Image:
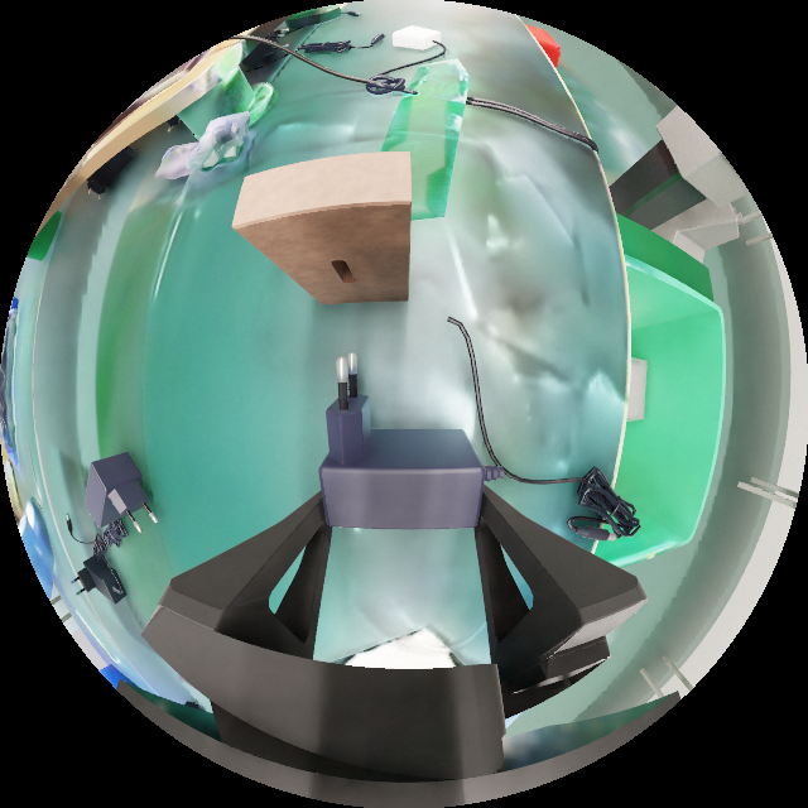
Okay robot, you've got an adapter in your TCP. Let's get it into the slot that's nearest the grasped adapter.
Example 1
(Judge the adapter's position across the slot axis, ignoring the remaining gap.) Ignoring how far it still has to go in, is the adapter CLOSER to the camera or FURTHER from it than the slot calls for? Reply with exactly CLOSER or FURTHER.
FURTHER
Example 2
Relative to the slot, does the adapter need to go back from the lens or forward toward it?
Forward toward the lens, 4.5 mm.
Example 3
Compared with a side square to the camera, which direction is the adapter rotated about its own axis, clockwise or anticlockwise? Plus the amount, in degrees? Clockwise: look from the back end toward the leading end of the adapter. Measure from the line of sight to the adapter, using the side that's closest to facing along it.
Anticlockwise, 12 degrees
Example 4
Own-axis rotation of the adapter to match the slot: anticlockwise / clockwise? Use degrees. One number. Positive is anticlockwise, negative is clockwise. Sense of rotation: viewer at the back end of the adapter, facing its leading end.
0
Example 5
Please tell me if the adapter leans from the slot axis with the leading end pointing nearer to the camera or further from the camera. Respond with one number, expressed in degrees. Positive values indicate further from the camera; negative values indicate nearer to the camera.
-10
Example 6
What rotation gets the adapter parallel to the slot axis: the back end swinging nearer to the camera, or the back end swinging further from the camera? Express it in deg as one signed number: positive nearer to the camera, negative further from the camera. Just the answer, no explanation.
10
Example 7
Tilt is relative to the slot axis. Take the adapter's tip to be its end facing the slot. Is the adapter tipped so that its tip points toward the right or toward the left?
Its tip points toward the left.
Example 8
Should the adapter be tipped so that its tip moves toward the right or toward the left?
Its tip should move toward the right.
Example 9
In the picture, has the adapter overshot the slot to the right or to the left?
It has overshot to the right.
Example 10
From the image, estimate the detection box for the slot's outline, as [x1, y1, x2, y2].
[331, 260, 355, 282]
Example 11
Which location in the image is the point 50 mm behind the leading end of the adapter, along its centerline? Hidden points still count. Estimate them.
(353, 471)
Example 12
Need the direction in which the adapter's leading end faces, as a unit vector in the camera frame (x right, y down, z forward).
[0.00, -0.97, -0.26]
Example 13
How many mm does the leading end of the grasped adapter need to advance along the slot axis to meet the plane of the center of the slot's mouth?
31.4 mm
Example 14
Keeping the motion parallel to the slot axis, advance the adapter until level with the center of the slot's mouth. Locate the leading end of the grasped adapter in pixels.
(348, 276)
